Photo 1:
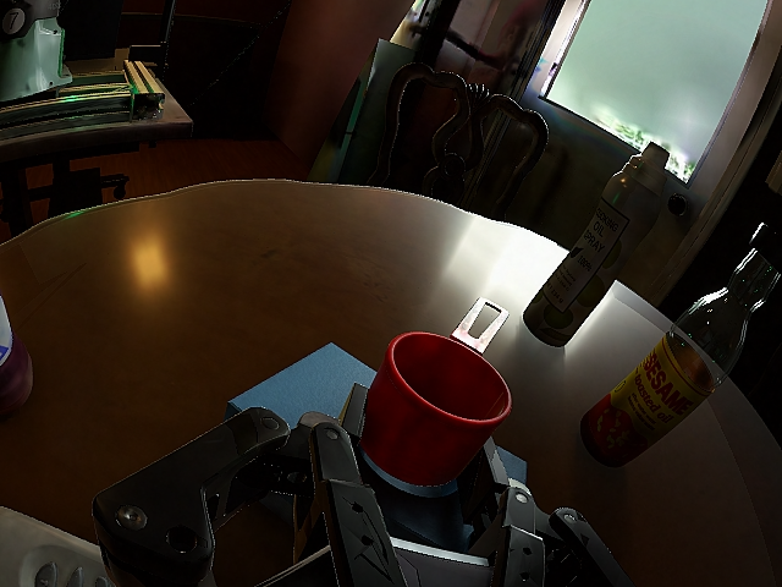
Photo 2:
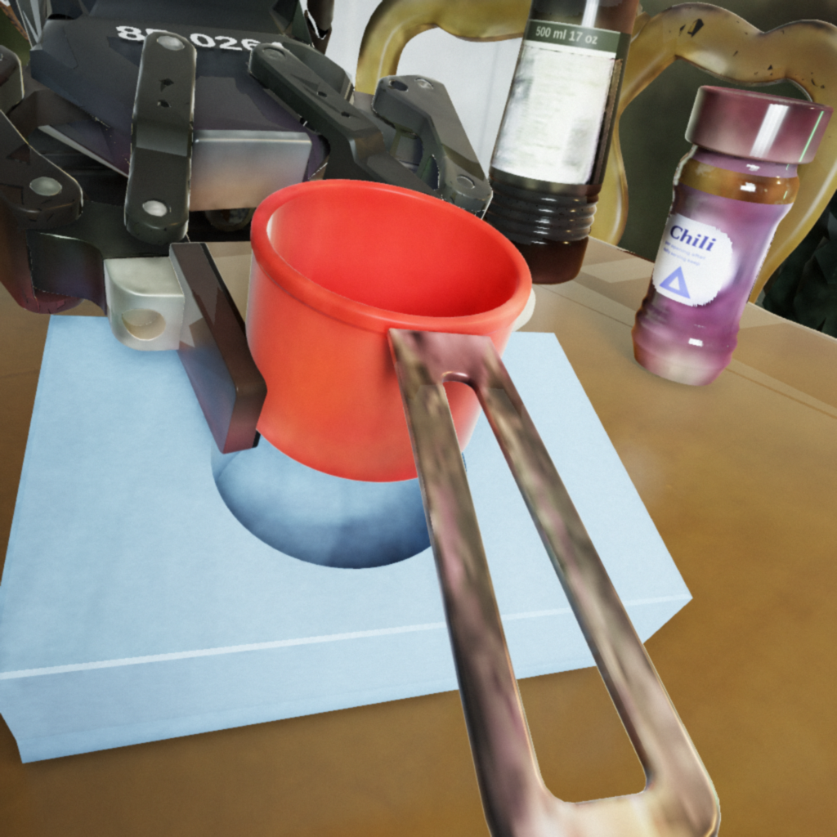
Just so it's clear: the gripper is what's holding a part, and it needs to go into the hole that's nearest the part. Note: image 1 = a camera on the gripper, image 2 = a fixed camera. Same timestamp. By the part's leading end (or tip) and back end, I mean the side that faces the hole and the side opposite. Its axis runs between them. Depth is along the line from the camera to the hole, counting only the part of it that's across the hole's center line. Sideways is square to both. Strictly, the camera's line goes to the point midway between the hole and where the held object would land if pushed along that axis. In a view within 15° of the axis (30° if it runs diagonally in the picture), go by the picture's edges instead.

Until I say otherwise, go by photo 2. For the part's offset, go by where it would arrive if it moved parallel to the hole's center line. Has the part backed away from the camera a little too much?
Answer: Yes
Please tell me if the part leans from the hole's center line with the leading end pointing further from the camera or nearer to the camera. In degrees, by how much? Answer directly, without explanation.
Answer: Nearer, 6°
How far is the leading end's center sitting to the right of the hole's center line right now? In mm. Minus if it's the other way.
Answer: 0.3
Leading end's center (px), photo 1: (412, 437)
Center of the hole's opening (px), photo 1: (412, 447)
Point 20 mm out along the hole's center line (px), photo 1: (434, 416)
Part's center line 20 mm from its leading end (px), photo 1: (433, 404)
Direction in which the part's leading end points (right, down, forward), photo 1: [-0.37, 0.84, 0.40]
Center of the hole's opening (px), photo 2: (344, 454)
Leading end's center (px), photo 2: (360, 397)
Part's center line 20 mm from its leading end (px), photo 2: (379, 318)
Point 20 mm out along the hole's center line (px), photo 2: (360, 389)
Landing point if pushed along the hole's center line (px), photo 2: (352, 428)
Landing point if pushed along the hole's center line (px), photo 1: (401, 453)
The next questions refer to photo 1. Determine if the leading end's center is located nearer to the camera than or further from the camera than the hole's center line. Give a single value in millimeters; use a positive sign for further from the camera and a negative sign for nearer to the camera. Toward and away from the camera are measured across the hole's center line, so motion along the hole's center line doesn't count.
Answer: -7.5
